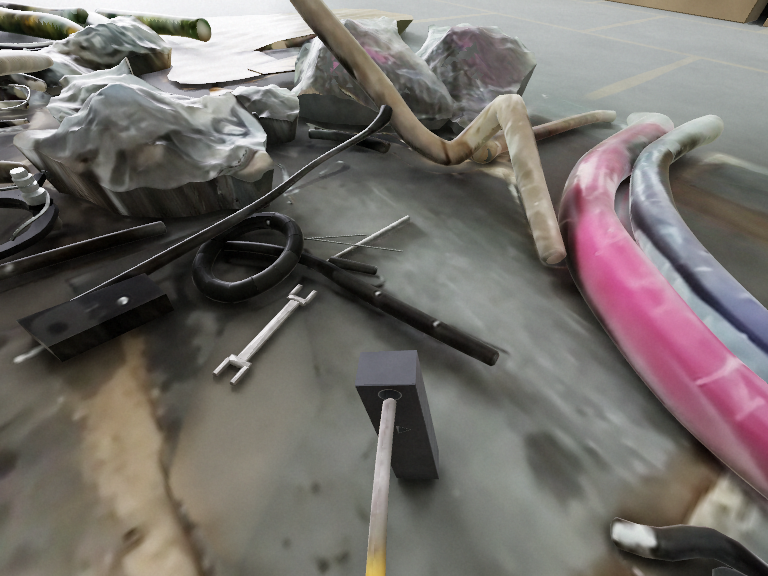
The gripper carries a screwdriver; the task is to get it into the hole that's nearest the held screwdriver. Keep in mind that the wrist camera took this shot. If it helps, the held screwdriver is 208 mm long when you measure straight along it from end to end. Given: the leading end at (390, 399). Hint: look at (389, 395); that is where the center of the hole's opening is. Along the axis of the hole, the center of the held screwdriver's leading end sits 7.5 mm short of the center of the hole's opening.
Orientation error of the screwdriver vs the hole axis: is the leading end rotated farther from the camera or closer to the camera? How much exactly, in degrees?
2.6 degrees closer
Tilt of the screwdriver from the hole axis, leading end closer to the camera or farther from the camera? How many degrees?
2.6 degrees closer
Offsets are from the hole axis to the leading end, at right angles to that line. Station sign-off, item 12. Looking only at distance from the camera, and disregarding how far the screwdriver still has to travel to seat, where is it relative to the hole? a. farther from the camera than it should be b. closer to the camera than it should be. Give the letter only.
b
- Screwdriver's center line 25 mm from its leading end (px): (383, 471)
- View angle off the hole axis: 60.3 degrees
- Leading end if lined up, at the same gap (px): (388, 412)
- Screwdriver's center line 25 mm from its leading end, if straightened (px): (383, 469)
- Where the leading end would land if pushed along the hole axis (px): (391, 382)
